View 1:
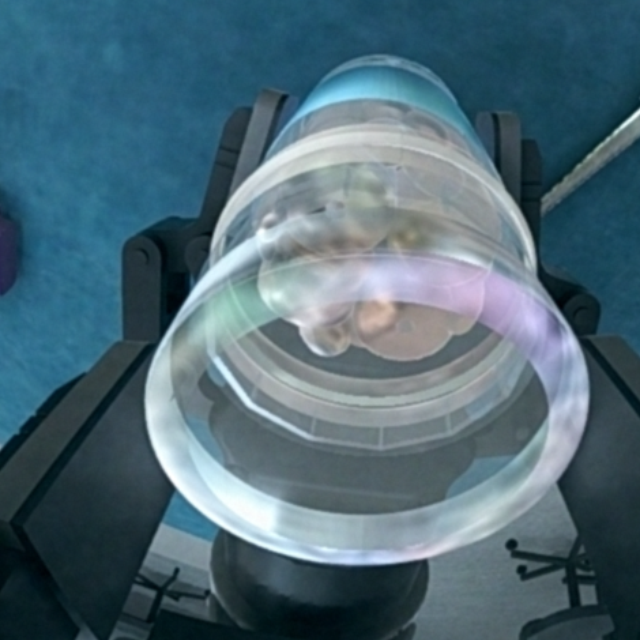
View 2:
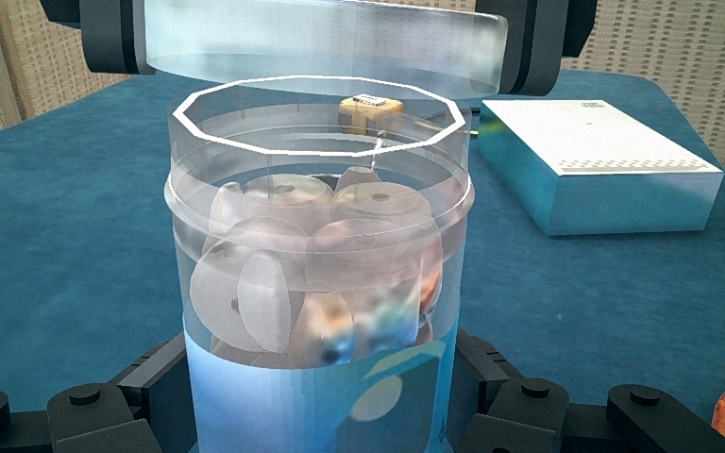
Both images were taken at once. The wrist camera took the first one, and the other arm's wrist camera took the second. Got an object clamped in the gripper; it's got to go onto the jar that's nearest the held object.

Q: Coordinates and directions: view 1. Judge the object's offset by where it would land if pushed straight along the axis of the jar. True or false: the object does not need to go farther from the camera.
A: True

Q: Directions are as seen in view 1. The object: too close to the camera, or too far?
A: Too far

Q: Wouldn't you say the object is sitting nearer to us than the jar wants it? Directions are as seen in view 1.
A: No

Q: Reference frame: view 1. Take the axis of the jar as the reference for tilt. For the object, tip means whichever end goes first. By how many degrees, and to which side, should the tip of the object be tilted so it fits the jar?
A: 5° to the right

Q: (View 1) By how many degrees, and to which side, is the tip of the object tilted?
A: 5° to the left

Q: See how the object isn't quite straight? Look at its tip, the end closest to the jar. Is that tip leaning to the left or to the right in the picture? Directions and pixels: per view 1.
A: Left

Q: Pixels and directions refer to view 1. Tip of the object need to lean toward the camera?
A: Yes

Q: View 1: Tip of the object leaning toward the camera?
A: No
